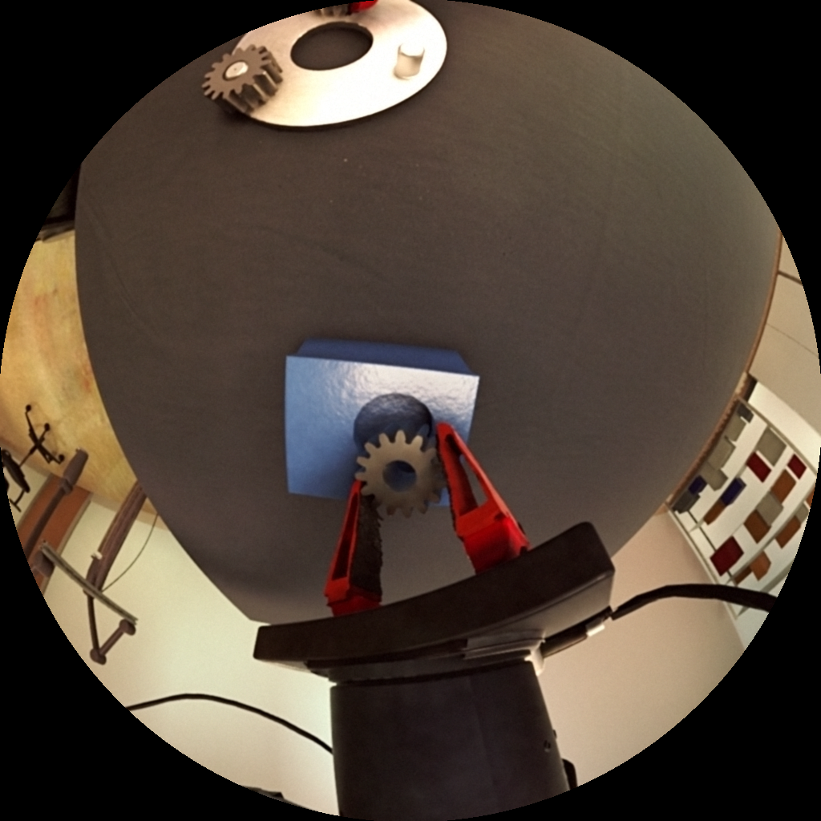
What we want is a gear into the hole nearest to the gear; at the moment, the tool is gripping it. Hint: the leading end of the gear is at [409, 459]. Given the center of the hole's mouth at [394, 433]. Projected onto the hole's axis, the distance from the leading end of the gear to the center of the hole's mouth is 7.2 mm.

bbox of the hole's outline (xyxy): [353, 392, 435, 469]
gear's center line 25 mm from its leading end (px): [399, 476]
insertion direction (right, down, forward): [-0.08, -0.28, 0.96]
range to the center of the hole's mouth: 15.1 cm
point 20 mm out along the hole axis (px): [396, 448]
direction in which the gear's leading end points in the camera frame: [0.17, -0.14, 0.98]
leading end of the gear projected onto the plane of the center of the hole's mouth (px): [408, 453]
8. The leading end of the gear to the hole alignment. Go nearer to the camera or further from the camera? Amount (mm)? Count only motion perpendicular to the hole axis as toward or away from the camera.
nearer, 13.1 mm
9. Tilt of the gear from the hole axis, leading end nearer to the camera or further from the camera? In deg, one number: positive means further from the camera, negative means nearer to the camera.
10
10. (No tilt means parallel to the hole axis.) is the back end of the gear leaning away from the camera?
no
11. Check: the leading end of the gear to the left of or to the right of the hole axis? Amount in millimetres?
right, 5.8 mm
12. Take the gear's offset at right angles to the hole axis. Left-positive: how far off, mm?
-5.8 mm
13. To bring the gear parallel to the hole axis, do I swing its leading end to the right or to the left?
left
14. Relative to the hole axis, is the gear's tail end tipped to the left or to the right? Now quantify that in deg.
left, 14 deg
